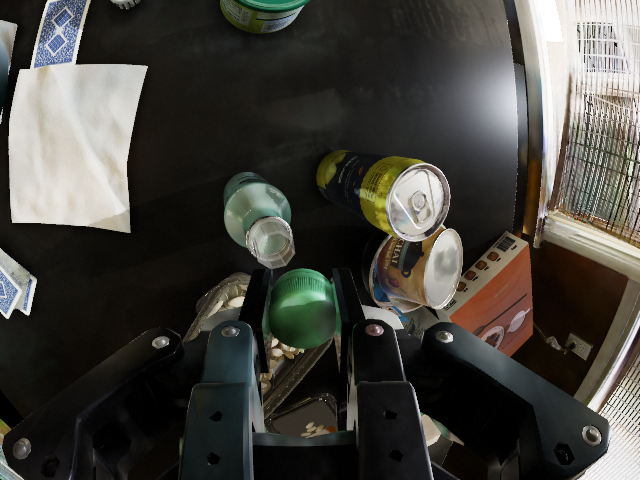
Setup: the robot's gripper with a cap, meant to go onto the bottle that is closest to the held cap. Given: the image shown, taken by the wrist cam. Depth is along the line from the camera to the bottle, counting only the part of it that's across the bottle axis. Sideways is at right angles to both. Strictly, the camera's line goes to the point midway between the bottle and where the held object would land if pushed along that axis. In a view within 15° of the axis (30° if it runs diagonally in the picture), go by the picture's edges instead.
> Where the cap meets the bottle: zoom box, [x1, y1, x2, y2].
[230, 200, 360, 330]
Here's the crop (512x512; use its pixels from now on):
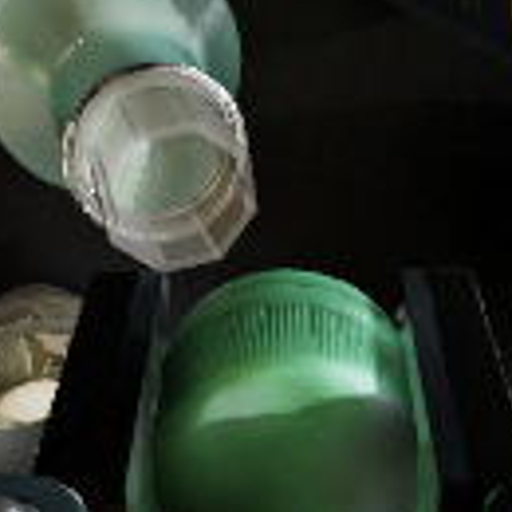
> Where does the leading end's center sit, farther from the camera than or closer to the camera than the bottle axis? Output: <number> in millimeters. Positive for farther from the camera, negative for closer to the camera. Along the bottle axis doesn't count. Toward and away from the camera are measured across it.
7.7
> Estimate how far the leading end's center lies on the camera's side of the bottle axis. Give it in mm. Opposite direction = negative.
-7.7
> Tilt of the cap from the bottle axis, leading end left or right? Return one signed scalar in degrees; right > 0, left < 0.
15
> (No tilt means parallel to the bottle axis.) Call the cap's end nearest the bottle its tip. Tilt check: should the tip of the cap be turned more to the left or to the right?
left
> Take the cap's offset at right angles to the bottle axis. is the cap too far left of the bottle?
no
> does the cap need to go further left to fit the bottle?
yes
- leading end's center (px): [287, 377]
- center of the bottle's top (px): [179, 197]
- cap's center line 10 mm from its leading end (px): [287, 431]
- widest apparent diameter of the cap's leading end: 242 px
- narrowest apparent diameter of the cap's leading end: 206 px
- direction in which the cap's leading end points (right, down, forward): [-0.05, -0.34, 0.94]
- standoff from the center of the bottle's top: 35.9 mm
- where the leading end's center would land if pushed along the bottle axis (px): [211, 242]
